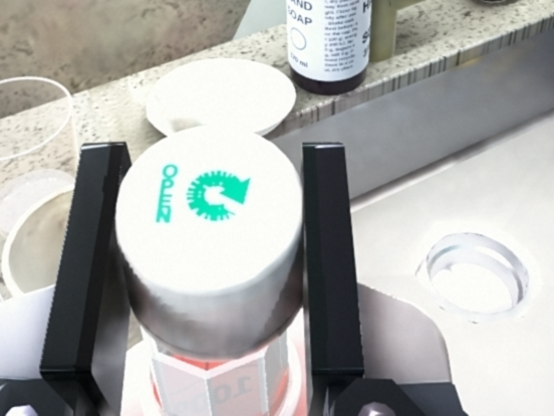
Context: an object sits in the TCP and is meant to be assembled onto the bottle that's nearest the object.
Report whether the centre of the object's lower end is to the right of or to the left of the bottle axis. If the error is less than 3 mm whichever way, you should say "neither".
neither

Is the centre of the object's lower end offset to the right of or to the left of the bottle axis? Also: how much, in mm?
right, 2.2 mm

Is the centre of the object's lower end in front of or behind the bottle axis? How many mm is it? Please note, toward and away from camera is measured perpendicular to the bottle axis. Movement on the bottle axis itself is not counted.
behind, 1.8 mm

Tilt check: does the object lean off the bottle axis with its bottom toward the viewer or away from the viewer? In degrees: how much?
away, 12°
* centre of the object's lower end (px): (218, 268)
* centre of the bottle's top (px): (211, 307)
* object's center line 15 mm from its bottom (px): (213, 227)
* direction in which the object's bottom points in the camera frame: [0.03, 0.69, 0.72]
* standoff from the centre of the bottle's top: 8.3 mm
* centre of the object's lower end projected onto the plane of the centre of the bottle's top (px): (221, 296)
